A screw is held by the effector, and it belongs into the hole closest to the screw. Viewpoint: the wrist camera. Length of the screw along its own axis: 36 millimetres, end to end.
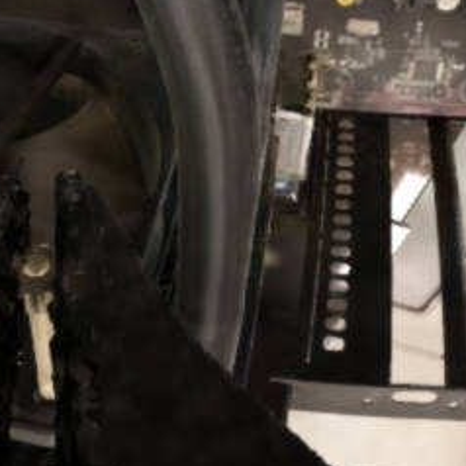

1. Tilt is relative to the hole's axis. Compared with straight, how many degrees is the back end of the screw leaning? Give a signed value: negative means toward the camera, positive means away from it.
-11°
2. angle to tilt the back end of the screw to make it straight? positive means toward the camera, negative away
-11°
